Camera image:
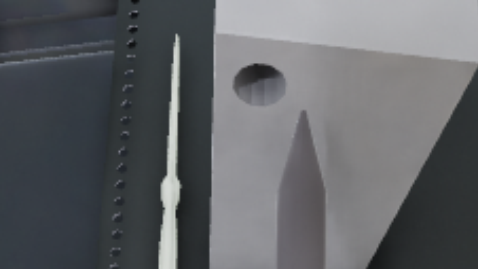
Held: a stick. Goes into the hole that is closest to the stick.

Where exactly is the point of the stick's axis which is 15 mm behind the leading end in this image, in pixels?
(301, 196)

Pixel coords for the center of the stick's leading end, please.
(303, 110)

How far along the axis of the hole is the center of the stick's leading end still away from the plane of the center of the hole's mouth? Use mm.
11.4 mm

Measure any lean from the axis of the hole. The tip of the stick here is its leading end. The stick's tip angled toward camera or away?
toward

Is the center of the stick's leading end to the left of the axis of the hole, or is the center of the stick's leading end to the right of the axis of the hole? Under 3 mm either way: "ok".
right

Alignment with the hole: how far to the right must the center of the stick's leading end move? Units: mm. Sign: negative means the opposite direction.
-7.6

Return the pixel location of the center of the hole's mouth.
(259, 86)

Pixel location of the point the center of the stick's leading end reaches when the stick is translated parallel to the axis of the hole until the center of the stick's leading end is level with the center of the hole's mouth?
(303, 50)

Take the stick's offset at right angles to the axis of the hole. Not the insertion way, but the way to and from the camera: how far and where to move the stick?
7.6 mm farther from the camera

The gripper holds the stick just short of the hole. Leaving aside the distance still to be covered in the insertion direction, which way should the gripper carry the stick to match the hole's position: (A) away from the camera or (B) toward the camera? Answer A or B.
A
